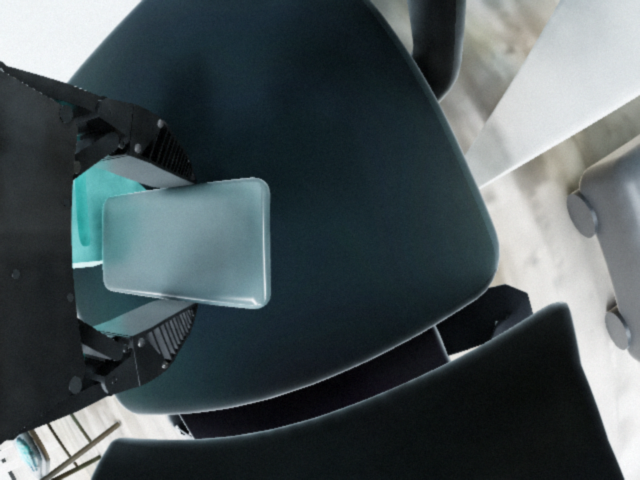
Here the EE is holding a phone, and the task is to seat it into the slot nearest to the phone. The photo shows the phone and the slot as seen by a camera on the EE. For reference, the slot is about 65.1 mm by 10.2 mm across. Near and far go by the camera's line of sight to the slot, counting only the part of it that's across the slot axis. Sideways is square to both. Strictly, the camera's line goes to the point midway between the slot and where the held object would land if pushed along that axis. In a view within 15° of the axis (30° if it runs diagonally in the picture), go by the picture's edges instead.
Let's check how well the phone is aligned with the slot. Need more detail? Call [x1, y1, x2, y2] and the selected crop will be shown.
[0, 50, 340, 390]
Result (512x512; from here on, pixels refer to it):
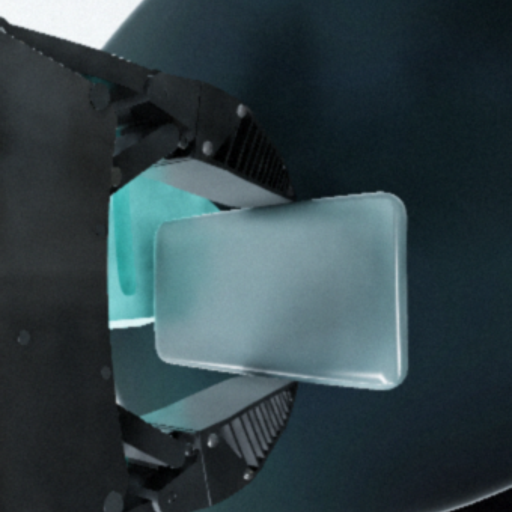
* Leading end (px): (157, 291)
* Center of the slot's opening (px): (122, 226)
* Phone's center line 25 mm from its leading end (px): (189, 291)
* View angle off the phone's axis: 35°
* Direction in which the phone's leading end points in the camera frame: [-0.96, 0.01, 0.28]
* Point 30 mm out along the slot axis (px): (156, 206)
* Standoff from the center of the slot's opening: 0.0077 m
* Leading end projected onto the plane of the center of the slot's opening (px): (149, 295)
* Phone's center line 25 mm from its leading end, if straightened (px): (188, 279)
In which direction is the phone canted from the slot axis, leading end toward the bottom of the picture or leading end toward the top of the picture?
Up
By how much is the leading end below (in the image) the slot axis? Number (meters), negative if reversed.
+0.0347
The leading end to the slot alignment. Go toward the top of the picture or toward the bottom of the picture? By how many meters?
0.0347 m up
